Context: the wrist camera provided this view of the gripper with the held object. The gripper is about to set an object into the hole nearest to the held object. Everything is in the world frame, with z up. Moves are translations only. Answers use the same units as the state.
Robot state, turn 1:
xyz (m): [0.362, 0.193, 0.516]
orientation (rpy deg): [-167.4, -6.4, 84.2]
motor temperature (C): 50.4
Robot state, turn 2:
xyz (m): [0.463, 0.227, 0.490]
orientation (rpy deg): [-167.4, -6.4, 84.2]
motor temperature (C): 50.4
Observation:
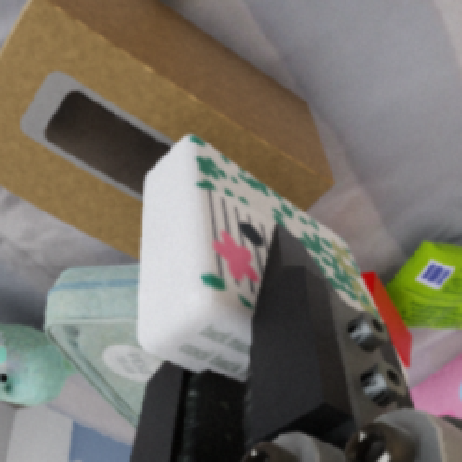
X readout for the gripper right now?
0.463 m

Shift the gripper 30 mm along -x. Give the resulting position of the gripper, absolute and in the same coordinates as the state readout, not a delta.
[0.433, 0.227, 0.490]

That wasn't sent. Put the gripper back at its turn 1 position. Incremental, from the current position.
[-0.101, -0.034, 0.026]
